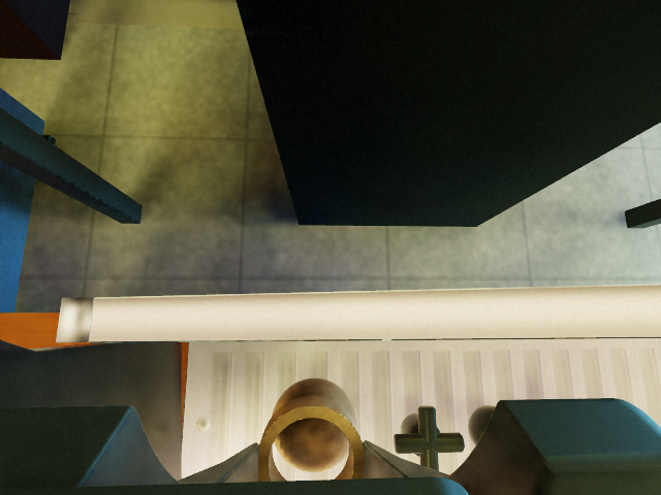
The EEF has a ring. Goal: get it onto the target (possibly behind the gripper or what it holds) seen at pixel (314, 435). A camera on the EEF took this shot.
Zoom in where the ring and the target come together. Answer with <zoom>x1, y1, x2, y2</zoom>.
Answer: <zoom>220, 335, 380, 495</zoom>
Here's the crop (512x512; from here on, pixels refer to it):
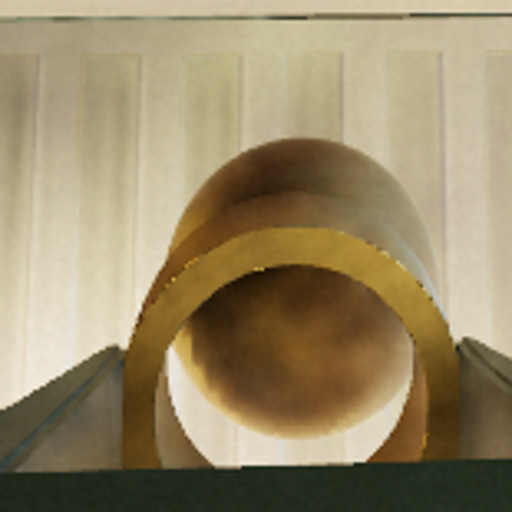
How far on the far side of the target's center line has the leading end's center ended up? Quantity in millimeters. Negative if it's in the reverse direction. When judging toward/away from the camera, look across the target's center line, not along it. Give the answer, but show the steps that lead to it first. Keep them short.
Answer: Leading end at (290, 357), target at (302, 322)
Gap along the axis ≈ 2.5 mm
Pushed straight on, it lands at (290, 351)
Its miss has a component of 28.4 px further from the camera
Scale that way ≈ 8.17 px/mm
Offset = 28.4 / 8.17 = 3.5 mm
So: 3.5
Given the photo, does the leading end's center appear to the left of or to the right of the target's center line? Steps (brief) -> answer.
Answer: Leading end at (290, 357), target at (302, 322)
Gap along the axis ≈ 2.5 mm
Pushed straight on, it lands at (290, 351)
Its miss has a component of 12.7 px to the left
Scale that way ≈ 7.56 px/mm
Offset = 12.7 / 7.56 = 1.7 mm
So: Left
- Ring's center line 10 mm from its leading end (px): (291, 389)
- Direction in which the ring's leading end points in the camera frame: [-0.06, 0.14, 0.99]
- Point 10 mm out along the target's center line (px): (303, 346)
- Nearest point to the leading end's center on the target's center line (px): (303, 327)
